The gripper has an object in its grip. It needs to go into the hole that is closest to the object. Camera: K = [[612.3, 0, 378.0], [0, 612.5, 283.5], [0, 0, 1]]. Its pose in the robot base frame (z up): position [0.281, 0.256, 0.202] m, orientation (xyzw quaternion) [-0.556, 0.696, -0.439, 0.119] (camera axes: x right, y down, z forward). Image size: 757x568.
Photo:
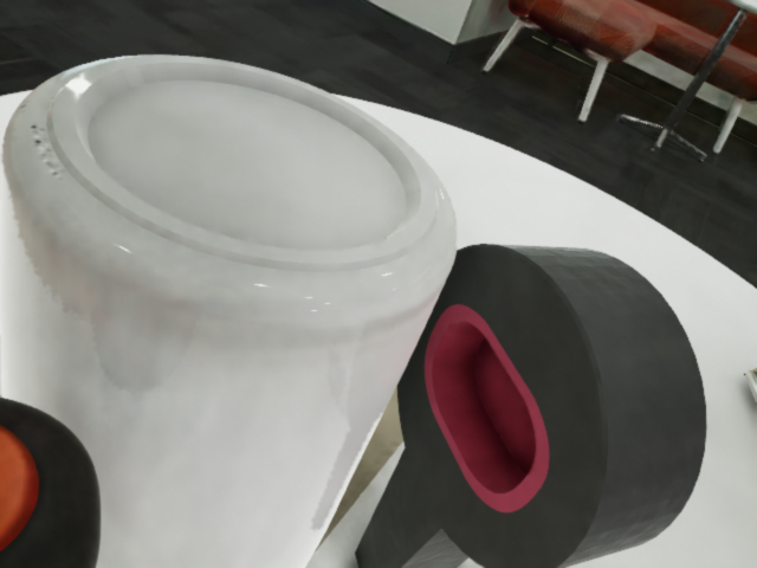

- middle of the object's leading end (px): (100, 521)
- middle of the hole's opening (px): (476, 404)
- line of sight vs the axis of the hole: 53.0°
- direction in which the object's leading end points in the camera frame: [0.87, 0.06, 0.48]
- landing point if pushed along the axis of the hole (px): (531, 450)
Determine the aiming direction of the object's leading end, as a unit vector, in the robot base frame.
[-0.03, -1.00, -0.05]
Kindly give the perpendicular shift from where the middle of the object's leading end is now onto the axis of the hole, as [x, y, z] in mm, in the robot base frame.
[17.2, 0.0, -7.2]
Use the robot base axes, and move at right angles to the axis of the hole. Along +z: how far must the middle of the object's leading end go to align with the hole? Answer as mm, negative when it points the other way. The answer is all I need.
-7.2
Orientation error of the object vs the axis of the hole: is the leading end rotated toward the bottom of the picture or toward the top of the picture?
down
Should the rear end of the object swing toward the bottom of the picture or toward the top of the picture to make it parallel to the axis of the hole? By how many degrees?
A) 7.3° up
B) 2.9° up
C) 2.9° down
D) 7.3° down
C
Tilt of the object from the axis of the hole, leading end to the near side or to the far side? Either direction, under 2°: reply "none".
none
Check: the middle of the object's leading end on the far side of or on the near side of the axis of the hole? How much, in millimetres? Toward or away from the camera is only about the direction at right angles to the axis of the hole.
near side, 15.2 mm
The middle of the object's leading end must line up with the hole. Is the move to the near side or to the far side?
far side
